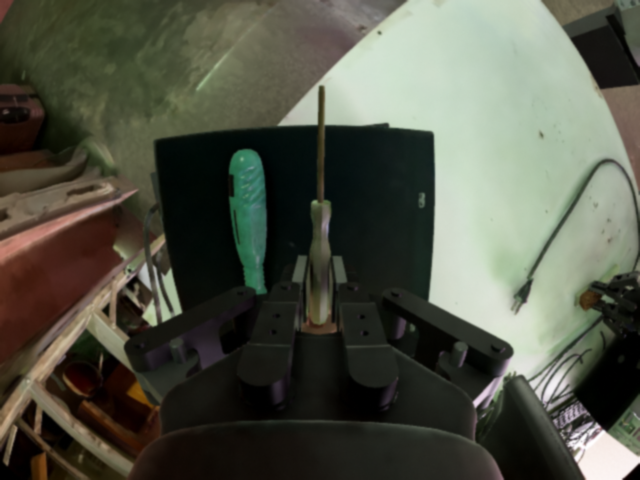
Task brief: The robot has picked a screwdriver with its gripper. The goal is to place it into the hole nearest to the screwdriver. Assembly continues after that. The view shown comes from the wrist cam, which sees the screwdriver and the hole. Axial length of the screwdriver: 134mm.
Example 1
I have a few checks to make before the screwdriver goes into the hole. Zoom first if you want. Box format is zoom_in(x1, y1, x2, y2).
zoom_in(280, 230, 390, 340)
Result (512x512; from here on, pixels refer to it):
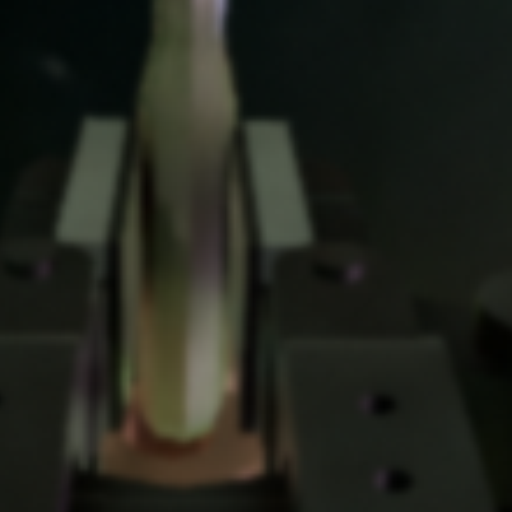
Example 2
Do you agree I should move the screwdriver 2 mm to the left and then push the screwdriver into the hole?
Not yet. Tilt the screwdriver's back end 7.9° away from the viewer, pivoting on its leading end. Then make that move, and push it straight in.
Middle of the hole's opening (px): [169, 431]
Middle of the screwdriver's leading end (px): [181, 415]
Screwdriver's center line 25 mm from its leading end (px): [182, 263]
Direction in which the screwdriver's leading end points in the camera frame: [-0.01, 0.91, 0.41]
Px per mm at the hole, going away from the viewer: 3.9
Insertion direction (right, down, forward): [0.00, 0.96, 0.28]
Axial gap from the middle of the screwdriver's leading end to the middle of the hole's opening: 3 mm
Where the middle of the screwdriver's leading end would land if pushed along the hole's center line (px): [181, 432]
